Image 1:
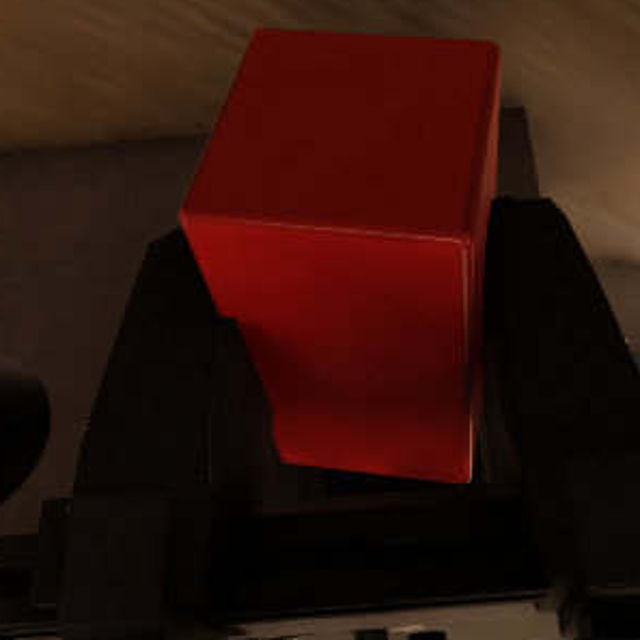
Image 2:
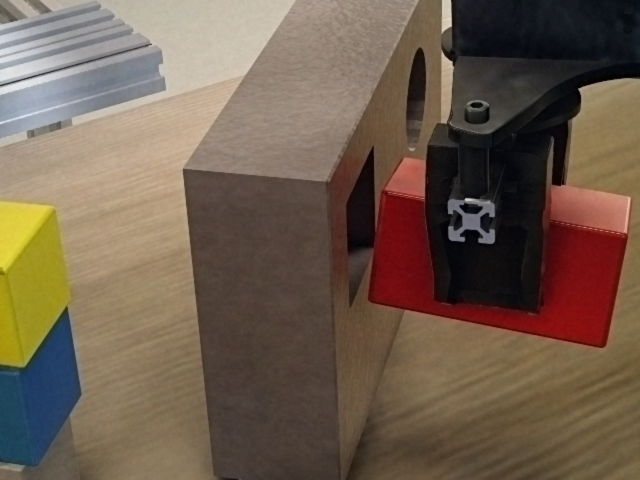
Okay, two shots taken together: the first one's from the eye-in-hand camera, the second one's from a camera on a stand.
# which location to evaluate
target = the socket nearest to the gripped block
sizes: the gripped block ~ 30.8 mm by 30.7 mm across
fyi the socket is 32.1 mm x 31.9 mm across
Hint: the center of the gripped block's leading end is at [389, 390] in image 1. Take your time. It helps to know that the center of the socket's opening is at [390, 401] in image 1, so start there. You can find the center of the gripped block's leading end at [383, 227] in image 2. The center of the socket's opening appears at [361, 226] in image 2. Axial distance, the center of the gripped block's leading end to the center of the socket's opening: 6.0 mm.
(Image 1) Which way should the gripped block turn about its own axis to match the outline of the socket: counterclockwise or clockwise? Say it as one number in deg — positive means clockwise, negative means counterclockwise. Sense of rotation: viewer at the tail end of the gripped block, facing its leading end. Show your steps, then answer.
Across its leading end, its midline runs from [301, 380] to [480, 400]
Matched to the socket, that would run from [298, 397] to [480, 383]
So it's rolled about 12° clockwise
Final answer: -12
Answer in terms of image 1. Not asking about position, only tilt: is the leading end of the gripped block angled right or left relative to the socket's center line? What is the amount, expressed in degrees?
Left, 1°
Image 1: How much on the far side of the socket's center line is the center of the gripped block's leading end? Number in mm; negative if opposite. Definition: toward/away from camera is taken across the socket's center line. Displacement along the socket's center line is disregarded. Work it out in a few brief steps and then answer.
Image 1: leading end at [389, 390], socket at [390, 401]
Image 2: leading end at [383, 227], socket at [361, 226]
Let g be the gap along the axis, d the offset away from image 1's camera, and s the offset to the right in image 1
s ≈ 0.2 mm
In image 1 it looks 1.8 mm out along the axis: 0.39 g + 0.92 d = 1.8
In image 2 it looks 5.8 mm out along the axis: 0.98 g + 0.13 d - 0.15 s = 5.8
Solving: g = 6.0 mm, d = -0.6 mm
Final answer: -0.6
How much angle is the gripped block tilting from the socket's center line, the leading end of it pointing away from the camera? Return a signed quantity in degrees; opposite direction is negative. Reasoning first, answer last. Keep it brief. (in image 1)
Leading end at [389, 390]
50 mm back along its center line: [359, 188]
If it were straight, that would be at [356, 220]
The difference has a component of 32.0 px away from the camera
At about 6.82 px/mm, that's 32.0 / 6.82 = 4.7 mm
Its tail end leans asin(4.7 / 50) = 5° that way, so its leading end points toward the camera
Final answer: -5
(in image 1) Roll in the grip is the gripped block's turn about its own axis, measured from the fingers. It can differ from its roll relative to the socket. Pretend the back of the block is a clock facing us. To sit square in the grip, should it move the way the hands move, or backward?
It should move backward, 12°.
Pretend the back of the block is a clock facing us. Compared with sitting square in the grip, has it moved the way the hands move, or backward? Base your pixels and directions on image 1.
It has moved the way the hands move, 12°.
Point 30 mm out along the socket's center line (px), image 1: [374, 320]
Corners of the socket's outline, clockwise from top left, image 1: [299, 327], [473, 312], [492, 484], [298, 499]
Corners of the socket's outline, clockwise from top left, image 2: [373, 143], [375, 246], [349, 310], [346, 204]
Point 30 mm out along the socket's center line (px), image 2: [475, 237]
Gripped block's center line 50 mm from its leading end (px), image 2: [575, 263]
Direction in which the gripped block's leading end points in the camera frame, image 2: [-0.97, -0.18, 0.18]
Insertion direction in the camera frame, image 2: [-0.97, -0.10, 0.23]
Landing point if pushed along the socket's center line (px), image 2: [361, 225]
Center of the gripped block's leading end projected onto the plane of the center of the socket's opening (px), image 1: [392, 403]
